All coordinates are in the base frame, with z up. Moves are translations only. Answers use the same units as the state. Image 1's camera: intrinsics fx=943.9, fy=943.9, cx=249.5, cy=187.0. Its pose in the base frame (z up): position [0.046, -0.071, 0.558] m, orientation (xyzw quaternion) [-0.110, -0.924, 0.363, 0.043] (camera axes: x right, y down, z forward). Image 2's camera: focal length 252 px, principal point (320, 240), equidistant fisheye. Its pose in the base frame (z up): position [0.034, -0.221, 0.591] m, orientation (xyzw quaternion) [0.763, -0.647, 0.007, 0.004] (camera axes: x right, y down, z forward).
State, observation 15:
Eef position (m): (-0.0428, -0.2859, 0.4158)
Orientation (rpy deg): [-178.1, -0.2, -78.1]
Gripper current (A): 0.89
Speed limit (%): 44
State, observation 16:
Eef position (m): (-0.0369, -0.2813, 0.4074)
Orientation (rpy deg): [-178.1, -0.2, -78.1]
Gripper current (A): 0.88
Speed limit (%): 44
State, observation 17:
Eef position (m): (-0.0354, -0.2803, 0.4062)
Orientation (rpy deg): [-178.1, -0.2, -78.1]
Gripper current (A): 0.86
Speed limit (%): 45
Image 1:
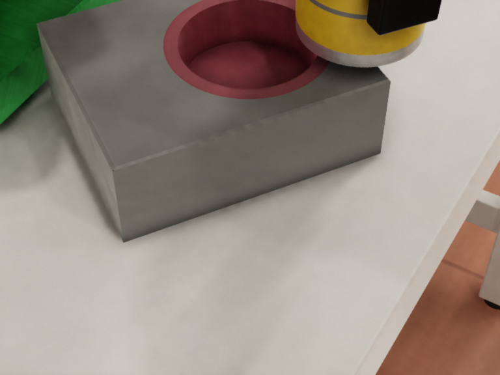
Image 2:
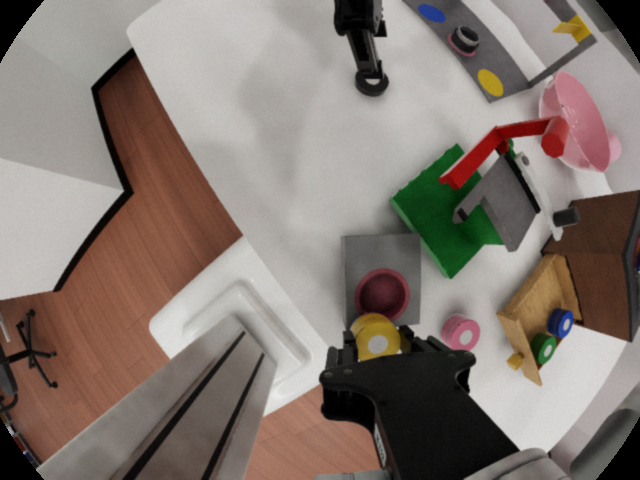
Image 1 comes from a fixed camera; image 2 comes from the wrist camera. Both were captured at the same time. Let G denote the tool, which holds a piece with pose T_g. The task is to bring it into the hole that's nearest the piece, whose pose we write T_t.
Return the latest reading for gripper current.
0.86 A

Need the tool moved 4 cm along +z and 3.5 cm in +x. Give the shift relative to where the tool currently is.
(0.0350, 0.0000, 0.0400)

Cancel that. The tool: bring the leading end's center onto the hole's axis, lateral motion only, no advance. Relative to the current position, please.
(0.0324, -0.0051, 0.0000)

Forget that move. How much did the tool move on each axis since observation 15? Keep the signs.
(0.0074, 0.0056, -0.0096)
